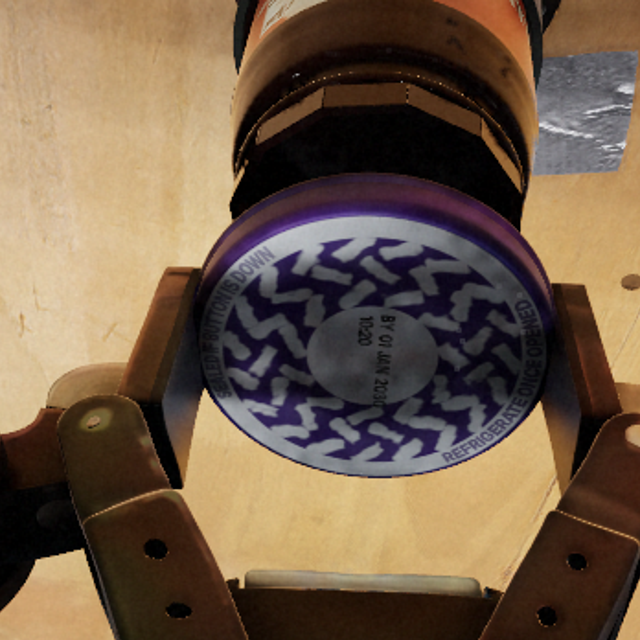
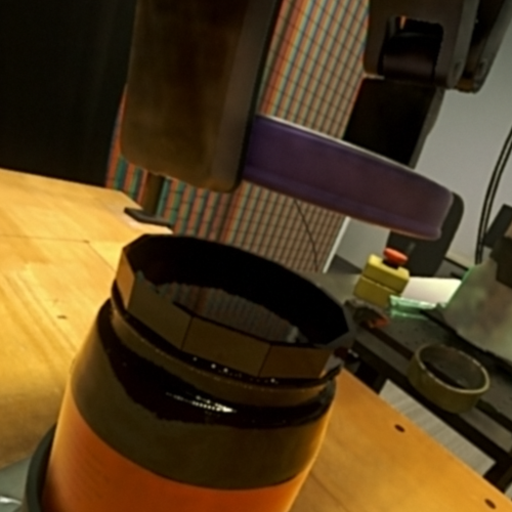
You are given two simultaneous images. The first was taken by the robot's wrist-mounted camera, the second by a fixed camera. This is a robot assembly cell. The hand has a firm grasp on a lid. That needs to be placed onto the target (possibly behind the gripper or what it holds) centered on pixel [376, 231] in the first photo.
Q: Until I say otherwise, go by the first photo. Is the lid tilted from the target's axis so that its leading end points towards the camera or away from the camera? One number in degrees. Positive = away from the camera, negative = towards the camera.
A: 4.3

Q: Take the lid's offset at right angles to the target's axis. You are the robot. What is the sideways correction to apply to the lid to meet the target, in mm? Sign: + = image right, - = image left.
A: -1.0 mm

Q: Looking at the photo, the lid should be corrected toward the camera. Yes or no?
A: Yes

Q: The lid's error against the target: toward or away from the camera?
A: Away

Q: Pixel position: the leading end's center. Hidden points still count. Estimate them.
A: (374,326)

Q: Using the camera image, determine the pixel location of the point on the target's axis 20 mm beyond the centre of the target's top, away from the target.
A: (371,297)

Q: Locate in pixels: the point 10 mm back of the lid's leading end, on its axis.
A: (372,362)

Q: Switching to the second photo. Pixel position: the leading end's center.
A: (294,187)

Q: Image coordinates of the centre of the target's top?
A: (246,281)

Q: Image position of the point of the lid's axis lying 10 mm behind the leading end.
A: (309,142)

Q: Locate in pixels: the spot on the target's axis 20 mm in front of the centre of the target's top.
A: (275,206)

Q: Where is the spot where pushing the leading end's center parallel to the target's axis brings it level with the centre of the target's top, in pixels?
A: (256,286)

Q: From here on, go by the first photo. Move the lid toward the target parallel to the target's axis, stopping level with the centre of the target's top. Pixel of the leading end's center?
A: (380,240)
